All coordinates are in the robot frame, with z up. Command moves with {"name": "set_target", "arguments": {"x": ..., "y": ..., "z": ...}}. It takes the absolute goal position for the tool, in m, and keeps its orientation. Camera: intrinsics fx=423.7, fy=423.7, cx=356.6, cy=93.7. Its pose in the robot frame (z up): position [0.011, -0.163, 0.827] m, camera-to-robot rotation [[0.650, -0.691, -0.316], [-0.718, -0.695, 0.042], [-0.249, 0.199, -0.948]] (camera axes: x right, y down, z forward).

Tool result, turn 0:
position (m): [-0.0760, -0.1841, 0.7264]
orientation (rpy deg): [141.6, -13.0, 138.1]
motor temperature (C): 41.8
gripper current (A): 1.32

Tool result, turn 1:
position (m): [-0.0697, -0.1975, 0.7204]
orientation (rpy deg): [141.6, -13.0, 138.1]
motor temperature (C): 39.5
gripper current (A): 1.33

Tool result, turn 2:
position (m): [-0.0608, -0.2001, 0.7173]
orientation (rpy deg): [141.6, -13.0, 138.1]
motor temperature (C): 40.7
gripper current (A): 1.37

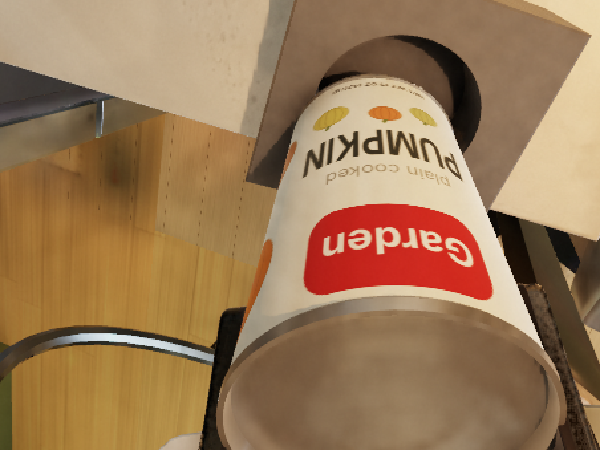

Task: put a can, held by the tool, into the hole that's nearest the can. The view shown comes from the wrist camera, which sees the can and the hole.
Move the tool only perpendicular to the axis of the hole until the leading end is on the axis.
{"name": "set_target", "arguments": {"x": -0.0419, "y": -0.1985, "z": 0.7179}}
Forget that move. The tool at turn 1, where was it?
[-0.0697, -0.1975, 0.7204]
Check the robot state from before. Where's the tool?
[-0.0608, -0.2001, 0.7173]
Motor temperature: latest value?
40.7 C
